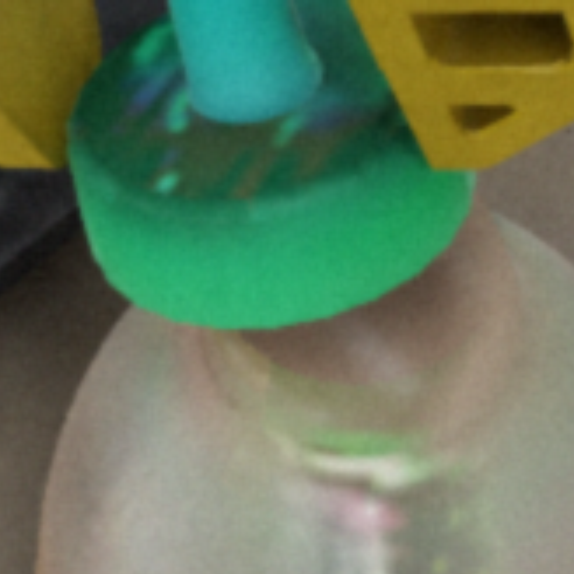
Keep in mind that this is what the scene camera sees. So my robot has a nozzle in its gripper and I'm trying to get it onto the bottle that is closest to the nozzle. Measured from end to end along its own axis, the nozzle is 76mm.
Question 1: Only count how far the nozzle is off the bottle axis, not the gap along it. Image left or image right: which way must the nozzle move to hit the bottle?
Image right

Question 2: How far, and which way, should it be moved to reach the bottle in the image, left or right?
6 mm right

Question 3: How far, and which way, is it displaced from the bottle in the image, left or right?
6 mm left

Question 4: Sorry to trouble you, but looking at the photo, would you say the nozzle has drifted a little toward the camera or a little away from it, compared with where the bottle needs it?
away

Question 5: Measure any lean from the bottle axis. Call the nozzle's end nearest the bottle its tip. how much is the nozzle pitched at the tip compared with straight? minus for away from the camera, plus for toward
+19°

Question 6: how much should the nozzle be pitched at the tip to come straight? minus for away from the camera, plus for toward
-19°

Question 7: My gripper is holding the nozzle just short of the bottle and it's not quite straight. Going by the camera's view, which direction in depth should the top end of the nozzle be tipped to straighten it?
Toward the camera

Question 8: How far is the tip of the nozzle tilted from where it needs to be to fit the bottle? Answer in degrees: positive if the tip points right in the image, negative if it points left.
+6°

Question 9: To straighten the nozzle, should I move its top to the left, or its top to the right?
Top to the right
